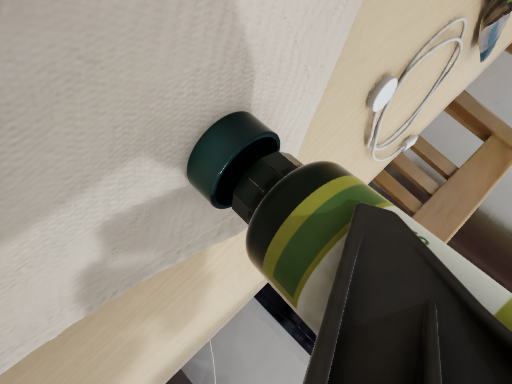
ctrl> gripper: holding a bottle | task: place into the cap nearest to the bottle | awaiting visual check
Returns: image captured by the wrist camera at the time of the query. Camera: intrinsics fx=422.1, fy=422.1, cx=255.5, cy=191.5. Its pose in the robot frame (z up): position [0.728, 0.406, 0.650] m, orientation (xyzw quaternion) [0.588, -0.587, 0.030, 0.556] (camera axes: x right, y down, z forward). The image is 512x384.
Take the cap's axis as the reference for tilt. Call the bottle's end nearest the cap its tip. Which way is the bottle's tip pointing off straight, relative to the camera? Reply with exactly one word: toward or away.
away
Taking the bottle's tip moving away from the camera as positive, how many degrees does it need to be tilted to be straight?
-10°
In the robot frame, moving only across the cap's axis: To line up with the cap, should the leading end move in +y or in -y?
+y
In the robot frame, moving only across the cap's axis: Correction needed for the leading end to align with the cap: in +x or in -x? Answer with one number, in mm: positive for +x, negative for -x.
2.7
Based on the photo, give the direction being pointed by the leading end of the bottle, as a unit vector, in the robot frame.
[-0.11, -0.14, -0.98]
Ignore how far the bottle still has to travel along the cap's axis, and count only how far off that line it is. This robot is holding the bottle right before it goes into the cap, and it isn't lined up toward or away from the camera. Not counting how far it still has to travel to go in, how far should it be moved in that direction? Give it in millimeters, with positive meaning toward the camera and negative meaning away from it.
+4.7 mm
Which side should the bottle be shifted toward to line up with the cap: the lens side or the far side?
the lens side
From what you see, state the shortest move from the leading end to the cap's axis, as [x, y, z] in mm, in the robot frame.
[2.7, 3.9, 0.0]
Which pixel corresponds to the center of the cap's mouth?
(247, 172)
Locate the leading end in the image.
(264, 185)
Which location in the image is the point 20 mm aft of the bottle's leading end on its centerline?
(297, 215)
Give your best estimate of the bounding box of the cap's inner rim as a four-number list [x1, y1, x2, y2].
[215, 137, 277, 205]
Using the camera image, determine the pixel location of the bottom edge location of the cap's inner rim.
(219, 204)
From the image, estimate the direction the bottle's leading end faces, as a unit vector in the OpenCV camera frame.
[-0.62, -0.57, 0.54]
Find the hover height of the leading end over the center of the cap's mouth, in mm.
7.6
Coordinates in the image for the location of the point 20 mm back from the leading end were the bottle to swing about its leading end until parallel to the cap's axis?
(299, 217)
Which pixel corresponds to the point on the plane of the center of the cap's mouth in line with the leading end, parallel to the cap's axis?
(251, 174)
